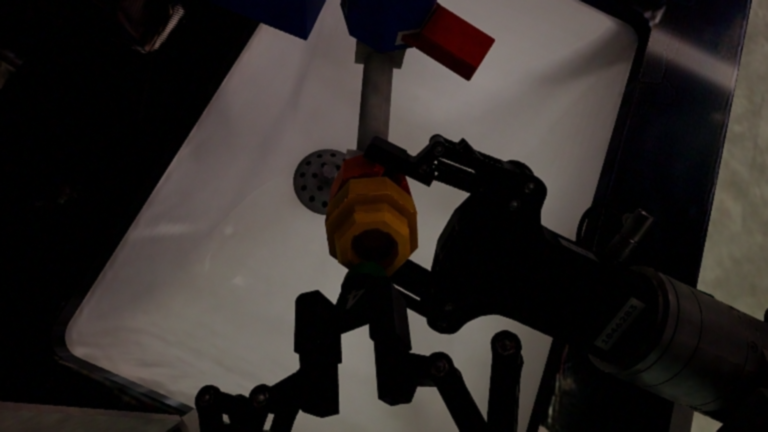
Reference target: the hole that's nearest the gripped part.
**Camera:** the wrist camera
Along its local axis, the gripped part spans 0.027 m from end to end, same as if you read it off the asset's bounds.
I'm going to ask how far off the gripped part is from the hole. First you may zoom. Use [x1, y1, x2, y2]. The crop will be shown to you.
[290, 210, 440, 360]
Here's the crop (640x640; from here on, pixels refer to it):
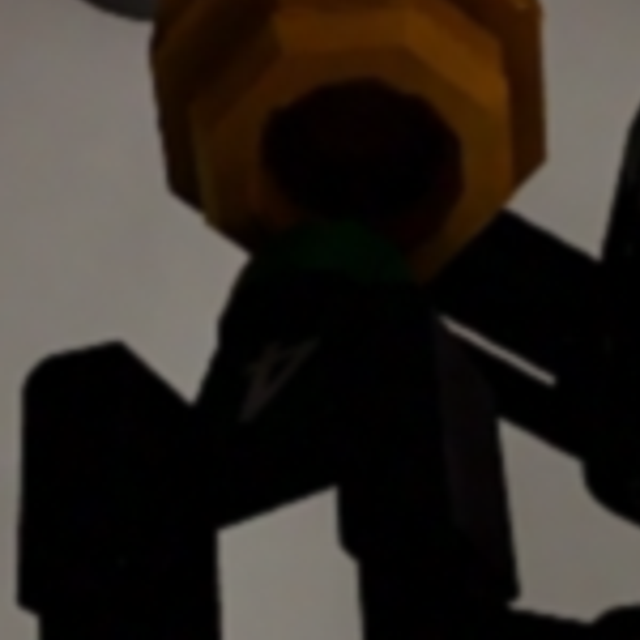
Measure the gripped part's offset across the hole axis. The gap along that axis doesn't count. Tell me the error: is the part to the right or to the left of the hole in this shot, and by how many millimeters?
To the left, 2.2 millimeters
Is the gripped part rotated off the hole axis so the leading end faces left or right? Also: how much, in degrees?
9 degrees right
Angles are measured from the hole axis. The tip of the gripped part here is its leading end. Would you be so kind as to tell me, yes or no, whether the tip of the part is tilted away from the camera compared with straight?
Yes
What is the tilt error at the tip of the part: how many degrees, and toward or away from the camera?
7° away from the camera
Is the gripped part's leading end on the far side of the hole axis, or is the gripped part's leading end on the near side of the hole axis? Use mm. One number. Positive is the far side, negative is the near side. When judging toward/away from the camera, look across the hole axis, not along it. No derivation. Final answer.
9.7
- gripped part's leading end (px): (332, 292)
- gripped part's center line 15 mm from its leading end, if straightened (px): (334, 399)
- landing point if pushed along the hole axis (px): (331, 268)
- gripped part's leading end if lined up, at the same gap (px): (355, 196)
